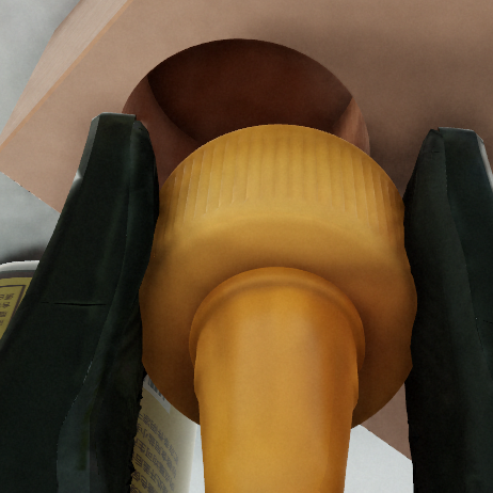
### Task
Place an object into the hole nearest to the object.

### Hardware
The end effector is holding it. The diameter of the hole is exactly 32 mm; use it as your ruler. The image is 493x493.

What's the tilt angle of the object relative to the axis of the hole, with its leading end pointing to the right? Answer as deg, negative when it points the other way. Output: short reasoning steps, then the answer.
Leading end at [279, 240]
30 mm back along its center line: [275, 404]
If it were straight, that would be at [271, 419]
The difference has a component of 3.1 px to the right
At about 10.62 px/mm, that's 3.1 / 10.62 = 0.3 mm
Its tail end leans asin(0.3 / 30) = 1° that way, so its leading end points to the left
Final answer: -1
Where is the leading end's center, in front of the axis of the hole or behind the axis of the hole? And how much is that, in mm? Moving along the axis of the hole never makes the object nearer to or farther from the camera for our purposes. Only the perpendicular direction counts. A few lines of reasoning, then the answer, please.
Leading end at [279, 240], hole at [242, 155]
Gap along the axis ≈ 11.4 mm
Pushed straight in, it lands at [281, 190]
Its miss has a component of 31.2 px away from the viewer
Scale that way ≈ 6.77 px/mm
Offset = 31.2 / 6.77 = 4.6 mm
Final answer: 4.6 mm behind
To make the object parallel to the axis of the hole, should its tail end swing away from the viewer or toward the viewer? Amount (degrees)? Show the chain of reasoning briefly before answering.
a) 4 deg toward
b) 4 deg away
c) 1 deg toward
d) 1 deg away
Leading end at [279, 240]
30 mm back along its center line: [275, 404]
If it were straight, that would be at [271, 419]
The difference has a component of 15.6 px toward the viewer
At about 7.96 px/mm, that's 15.6 / 7.96 = 2.0 mm
Its tail end leans asin(2.0 / 30) = 4° that way, so its leading end points away from the viewer
Final answer: b
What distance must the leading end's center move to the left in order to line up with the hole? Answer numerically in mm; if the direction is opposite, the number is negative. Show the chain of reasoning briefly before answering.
Leading end at [279, 240], hole at [242, 155]
Gap along the axis ≈ 11.4 mm
Pushed straight in, it lands at [281, 190]
Its miss has a component of 41.4 px to the right
Scale that way ≈ 7.88 px/mm
Offset = 41.4 / 7.88 = 5.3 mm
Final answer: 5.3
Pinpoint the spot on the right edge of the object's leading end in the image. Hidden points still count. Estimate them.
[408, 249]
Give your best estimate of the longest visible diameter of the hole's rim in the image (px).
254
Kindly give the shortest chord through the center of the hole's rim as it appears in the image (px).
220
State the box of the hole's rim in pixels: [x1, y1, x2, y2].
[116, 38, 369, 260]
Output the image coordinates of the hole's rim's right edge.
[369, 165]
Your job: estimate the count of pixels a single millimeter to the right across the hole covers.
7.9
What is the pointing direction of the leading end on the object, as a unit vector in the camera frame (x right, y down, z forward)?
[0.02, -0.44, 0.90]
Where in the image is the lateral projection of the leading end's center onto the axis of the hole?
[236, 204]
